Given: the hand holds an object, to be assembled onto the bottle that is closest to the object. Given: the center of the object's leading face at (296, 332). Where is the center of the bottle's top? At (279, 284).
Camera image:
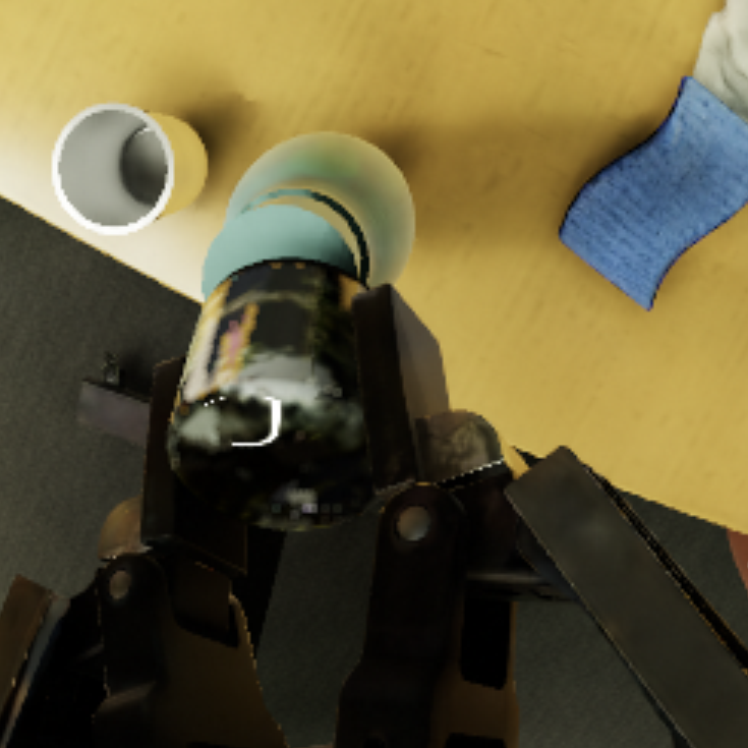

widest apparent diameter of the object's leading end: 189 px
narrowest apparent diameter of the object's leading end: 140 px
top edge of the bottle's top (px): (279, 203)
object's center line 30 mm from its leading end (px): (284, 453)
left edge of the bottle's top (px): (200, 282)
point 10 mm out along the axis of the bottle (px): (273, 293)

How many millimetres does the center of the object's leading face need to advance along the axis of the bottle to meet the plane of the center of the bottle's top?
Unclear from nearly end-on: roughly 2 to 19 mm. A side view would settle it.
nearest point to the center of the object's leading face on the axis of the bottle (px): (274, 291)
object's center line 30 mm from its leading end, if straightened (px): (277, 375)
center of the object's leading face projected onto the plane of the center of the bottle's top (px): (301, 323)

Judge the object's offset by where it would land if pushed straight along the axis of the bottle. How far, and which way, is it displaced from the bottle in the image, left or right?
4 mm right

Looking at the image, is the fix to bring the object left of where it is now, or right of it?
The fix is to bring it left.

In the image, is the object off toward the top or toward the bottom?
Bottom

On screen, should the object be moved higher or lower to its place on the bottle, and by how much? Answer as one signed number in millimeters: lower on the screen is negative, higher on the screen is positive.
+8 mm

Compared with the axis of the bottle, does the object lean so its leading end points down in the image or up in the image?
up

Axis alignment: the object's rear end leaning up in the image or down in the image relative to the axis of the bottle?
down
